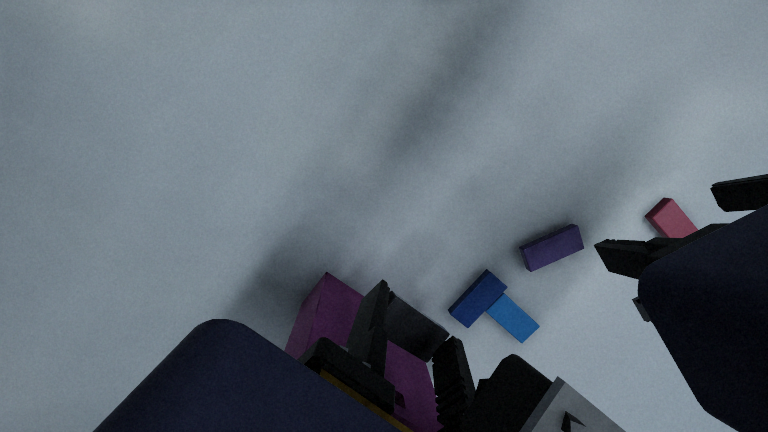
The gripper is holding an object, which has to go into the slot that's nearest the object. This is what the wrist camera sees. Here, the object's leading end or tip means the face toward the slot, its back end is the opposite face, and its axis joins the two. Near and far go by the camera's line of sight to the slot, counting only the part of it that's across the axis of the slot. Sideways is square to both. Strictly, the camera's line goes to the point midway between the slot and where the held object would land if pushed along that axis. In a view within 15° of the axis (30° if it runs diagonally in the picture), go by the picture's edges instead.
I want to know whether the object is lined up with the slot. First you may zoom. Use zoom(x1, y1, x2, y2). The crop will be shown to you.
zoom(290, 272, 450, 432)
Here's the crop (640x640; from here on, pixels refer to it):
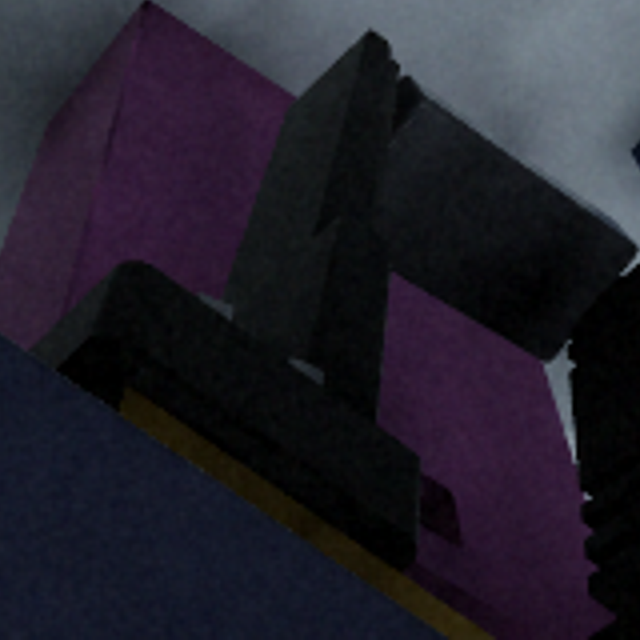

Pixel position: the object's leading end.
(430, 286)

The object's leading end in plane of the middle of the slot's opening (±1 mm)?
no

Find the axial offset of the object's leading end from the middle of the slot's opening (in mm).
16.2 mm

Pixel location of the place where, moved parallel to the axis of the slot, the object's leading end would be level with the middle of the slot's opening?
(351, 379)

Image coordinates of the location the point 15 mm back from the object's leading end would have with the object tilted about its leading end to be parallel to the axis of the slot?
(505, 197)

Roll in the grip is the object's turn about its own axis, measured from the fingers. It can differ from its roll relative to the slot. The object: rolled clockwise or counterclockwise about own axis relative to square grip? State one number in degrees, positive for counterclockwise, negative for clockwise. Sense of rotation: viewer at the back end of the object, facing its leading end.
15

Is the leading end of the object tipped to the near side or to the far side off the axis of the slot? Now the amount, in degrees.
near side, 9°

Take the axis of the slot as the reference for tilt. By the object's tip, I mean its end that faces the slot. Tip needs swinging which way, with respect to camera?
Away from the camera.

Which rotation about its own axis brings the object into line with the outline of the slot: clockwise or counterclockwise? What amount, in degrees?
clockwise, 13°

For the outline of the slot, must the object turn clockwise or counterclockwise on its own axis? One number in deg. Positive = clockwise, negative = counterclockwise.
13

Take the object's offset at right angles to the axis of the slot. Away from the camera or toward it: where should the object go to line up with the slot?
Toward it

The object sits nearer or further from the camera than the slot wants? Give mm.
Further, 15.1 mm.
